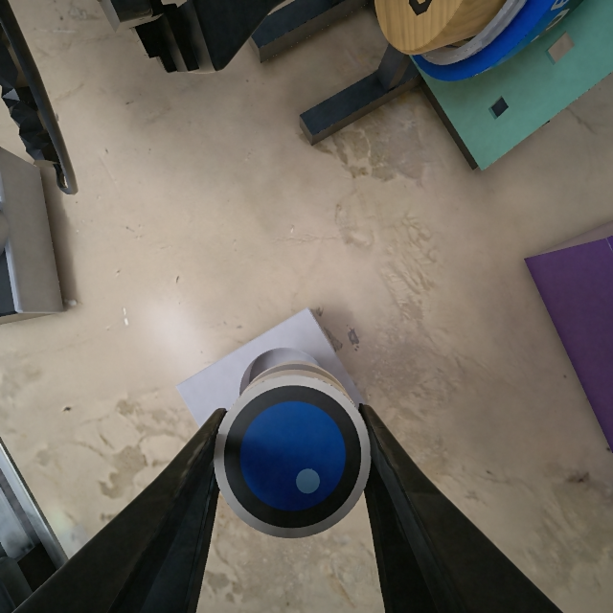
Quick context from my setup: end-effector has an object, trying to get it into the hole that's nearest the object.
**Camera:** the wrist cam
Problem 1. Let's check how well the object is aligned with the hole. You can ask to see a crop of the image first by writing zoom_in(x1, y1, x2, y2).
zoom_in(230, 270, 440, 480)
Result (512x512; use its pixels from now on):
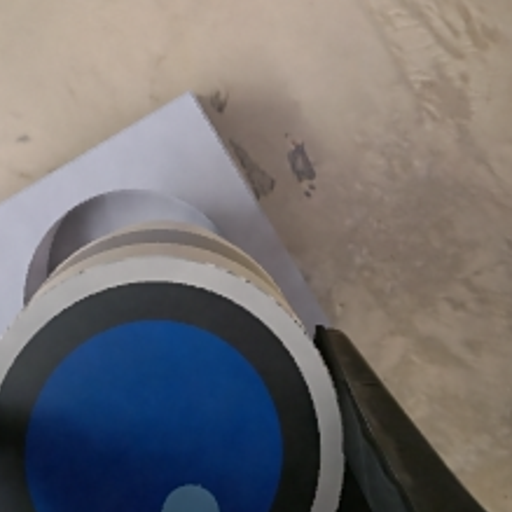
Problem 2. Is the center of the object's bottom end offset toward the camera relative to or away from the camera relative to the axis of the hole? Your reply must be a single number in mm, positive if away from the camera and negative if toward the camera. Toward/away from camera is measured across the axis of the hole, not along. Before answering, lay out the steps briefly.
Leading end at (161, 331), hole at (133, 298)
Gap along the axis ≈ 28.6 mm
Pushed straight in, it lands at (164, 289)
Its miss has a component of 14.0 px toward the camera
Scale that way ≈ 3.7 px/mm
Offset = 14.0 / 3.7 = 3.8 mm
Answer: -3.8
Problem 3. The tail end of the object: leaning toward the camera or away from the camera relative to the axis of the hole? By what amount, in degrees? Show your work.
If it were straight, the object would be seen about 22° from end-on
It's seen about 20° from end-on
Its tail end leans 22 - 20 = 2° toward the camera, so its leading end points away from the camera
Answer: Toward, 2°
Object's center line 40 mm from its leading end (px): (155, 428)
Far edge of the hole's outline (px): (115, 408)
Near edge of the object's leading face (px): (179, 221)
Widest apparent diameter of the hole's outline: 221 px
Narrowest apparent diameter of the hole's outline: 217 px
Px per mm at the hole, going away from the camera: 3.7
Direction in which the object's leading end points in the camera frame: [-0.02, 0.07, 1.00]
